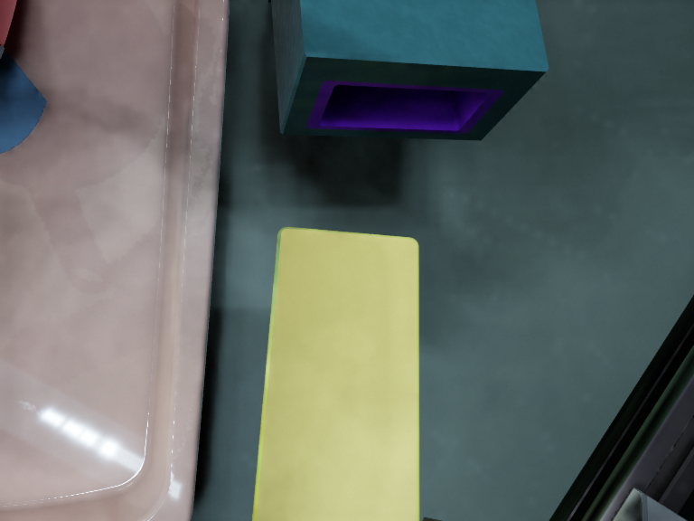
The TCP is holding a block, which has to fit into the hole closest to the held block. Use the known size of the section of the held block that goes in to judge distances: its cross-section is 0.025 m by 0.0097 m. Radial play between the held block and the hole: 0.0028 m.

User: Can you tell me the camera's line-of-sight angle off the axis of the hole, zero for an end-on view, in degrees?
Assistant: 62

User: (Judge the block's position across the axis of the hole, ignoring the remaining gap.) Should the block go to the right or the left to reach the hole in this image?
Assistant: The right

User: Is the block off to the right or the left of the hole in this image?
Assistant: The left

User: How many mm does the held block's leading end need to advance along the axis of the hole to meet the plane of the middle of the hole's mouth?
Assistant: 26.1 mm

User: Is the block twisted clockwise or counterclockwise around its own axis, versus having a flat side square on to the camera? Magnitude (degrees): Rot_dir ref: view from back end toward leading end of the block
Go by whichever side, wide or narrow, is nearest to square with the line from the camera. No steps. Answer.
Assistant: 6 degrees clockwise

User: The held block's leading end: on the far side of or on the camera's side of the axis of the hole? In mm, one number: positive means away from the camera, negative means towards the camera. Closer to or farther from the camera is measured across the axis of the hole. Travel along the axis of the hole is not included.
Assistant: -1.7

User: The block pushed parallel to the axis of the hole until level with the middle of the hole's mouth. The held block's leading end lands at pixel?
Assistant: (334, 113)

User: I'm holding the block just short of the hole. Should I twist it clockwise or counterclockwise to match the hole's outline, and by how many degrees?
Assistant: Clockwise, 7 degrees.

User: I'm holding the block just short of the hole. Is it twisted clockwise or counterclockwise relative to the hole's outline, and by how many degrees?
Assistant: Counterclockwise, 7 degrees.

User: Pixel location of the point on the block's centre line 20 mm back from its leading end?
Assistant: (341, 349)

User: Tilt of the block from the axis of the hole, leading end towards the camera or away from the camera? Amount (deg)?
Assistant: 7 degrees away

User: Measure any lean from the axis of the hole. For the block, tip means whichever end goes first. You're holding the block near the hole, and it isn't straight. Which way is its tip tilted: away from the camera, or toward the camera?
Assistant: away

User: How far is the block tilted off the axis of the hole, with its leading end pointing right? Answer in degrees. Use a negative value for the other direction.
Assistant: 7

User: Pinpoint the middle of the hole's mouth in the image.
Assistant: (402, 109)

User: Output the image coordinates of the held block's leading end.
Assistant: (346, 242)
